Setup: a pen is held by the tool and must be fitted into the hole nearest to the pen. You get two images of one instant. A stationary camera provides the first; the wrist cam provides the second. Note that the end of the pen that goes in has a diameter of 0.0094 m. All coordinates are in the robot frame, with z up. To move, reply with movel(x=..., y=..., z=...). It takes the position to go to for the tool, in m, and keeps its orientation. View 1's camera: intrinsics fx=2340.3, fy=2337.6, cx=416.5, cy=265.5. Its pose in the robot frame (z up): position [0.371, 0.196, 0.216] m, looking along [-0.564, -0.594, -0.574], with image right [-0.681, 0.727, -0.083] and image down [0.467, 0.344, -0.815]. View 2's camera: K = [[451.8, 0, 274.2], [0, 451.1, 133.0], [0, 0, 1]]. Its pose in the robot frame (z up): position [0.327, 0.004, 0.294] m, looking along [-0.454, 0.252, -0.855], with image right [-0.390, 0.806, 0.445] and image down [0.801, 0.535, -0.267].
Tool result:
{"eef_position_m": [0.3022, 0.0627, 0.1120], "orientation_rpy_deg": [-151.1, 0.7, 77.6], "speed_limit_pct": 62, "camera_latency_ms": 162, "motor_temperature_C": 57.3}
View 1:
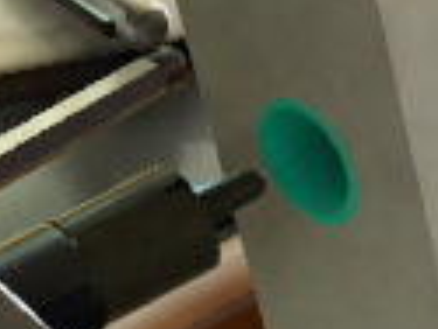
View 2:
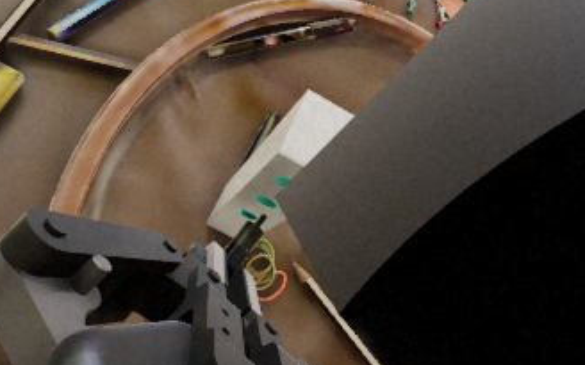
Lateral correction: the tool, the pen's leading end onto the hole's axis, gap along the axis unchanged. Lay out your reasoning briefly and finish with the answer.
Now at [0.3022, 0.0627, 0.1120]
Move by [0.0000, -0.0016, -0.0023]
x: 0.3022 + 0.0000 = 0.3022
y: 0.0627 - 0.0016 = 0.0611
z: 0.1120 - 0.0023 = 0.1097
=> movel(x=0.3022, y=0.0611, z=0.1097)

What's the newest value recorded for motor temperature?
57.3 C

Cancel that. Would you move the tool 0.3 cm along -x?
movel(x=0.2992, y=0.0627, z=0.1120)
